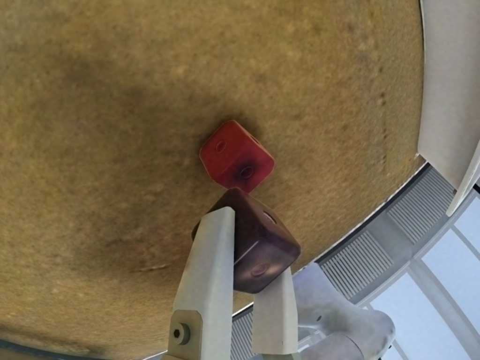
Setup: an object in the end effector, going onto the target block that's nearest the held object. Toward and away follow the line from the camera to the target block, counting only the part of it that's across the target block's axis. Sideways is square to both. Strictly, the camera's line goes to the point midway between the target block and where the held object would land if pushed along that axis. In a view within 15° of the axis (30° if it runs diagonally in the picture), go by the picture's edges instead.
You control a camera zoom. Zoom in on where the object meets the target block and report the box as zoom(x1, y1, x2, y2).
zoom(120, 120, 300, 300)
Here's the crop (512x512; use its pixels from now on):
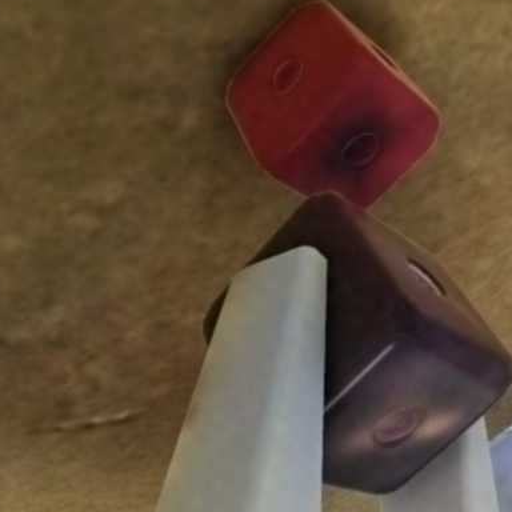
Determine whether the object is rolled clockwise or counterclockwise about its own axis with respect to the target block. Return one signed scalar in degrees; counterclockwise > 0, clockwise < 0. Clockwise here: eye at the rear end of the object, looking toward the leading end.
1
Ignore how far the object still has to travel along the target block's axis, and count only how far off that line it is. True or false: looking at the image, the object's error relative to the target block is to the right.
False
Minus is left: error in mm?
-21.3 mm
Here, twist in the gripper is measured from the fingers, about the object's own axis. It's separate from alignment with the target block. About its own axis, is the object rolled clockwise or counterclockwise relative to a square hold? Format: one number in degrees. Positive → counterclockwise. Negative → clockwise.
1
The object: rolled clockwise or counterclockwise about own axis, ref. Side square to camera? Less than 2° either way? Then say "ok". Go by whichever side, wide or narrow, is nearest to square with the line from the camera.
counterclockwise
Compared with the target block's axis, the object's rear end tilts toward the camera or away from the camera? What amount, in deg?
8° toward
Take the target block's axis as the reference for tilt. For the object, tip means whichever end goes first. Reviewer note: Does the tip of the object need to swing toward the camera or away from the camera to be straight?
The tip needs to swing 8° toward the camera.
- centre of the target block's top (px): (363, 151)
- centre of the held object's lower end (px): (318, 284)
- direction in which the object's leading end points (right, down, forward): [-0.37, -0.52, 0.77]
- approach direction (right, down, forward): [-0.40, -0.61, 0.68]
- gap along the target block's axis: 23.5 mm
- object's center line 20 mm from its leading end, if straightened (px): (362, 366)
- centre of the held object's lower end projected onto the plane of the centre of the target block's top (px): (276, 204)
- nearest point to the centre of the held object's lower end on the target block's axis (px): (414, 225)
